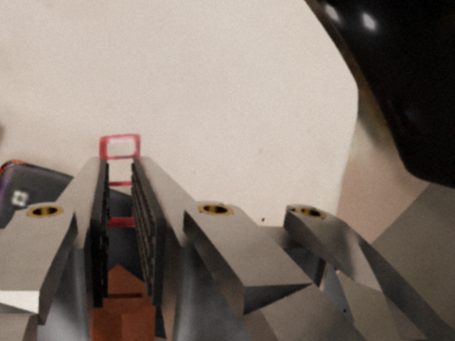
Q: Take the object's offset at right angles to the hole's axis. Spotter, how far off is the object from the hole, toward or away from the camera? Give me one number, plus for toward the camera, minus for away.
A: +3.3 mm
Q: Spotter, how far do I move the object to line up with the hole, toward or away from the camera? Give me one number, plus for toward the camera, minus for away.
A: -3.3 mm
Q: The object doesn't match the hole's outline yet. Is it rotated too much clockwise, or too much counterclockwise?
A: It's rotated too much clockwise.
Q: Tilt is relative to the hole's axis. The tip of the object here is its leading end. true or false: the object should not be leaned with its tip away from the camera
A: true
